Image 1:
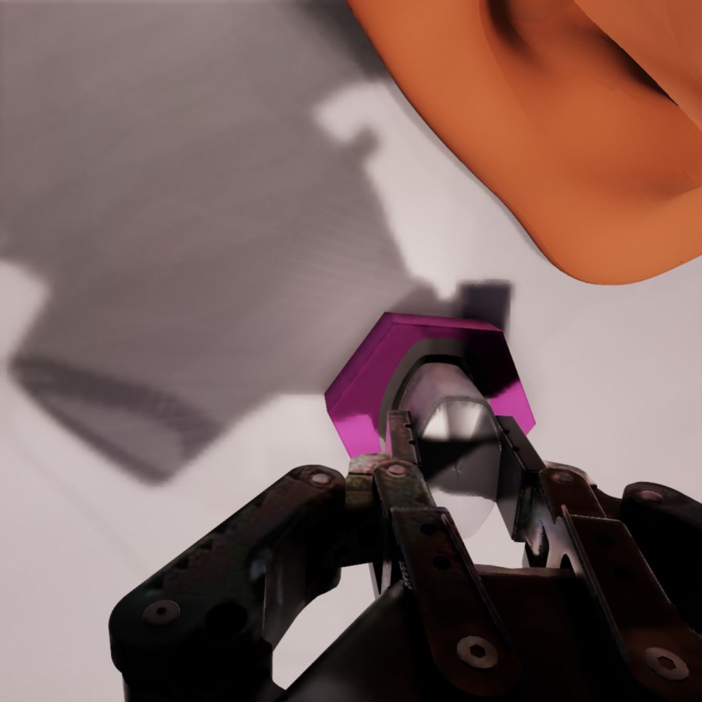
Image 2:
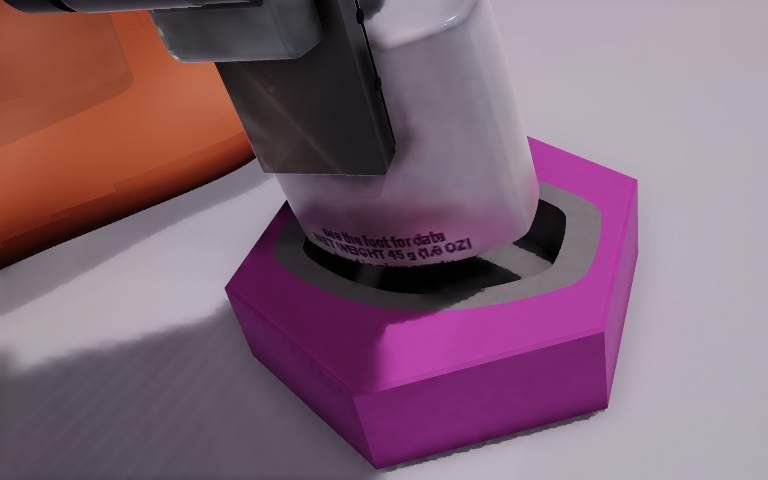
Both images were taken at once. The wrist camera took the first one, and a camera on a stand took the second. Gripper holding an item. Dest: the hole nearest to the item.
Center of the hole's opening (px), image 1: (434, 418)
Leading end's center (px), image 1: (435, 422)
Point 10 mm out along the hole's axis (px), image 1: (441, 428)
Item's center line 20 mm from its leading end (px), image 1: (443, 440)
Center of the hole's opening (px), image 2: (431, 231)
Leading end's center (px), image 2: (418, 210)
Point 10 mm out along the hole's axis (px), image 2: (422, 190)
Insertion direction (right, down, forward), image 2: [0.19, 0.77, 0.61]
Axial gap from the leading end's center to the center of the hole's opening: 7 mm
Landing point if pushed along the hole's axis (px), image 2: (423, 236)
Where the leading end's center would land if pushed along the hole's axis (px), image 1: (430, 415)

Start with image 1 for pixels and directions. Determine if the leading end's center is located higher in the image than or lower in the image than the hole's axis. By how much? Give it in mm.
1 mm higher

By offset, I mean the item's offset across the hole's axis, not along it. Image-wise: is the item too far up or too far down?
Too far up

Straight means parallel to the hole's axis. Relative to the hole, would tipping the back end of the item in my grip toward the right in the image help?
Yes

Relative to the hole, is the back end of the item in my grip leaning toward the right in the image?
No

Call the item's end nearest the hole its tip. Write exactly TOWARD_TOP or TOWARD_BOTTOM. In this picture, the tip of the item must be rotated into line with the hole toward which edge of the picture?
TOWARD_TOP

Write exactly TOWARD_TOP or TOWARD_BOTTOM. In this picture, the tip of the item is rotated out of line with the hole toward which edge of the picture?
TOWARD_BOTTOM

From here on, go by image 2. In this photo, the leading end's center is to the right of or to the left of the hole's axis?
Left

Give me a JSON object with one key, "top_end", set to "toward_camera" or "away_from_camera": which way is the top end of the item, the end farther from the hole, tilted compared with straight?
{"top_end": "toward_camera"}
